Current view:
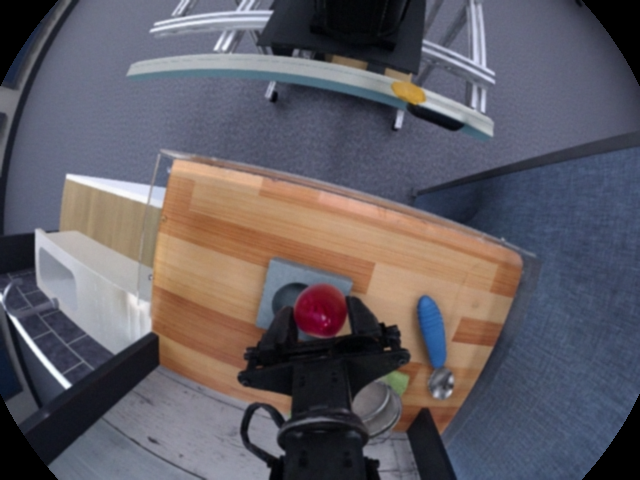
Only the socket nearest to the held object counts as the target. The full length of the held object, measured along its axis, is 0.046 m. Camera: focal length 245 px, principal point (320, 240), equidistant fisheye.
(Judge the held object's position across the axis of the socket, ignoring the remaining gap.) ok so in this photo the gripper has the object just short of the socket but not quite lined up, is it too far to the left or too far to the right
too far to the right
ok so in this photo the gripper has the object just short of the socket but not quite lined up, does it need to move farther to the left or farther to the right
farther to the left
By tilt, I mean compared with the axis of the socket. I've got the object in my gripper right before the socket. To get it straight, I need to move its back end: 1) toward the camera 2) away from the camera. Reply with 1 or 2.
2
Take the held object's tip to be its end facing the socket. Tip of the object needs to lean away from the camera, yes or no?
No
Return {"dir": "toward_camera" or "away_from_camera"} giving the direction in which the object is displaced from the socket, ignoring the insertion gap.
{"dir": "toward_camera"}
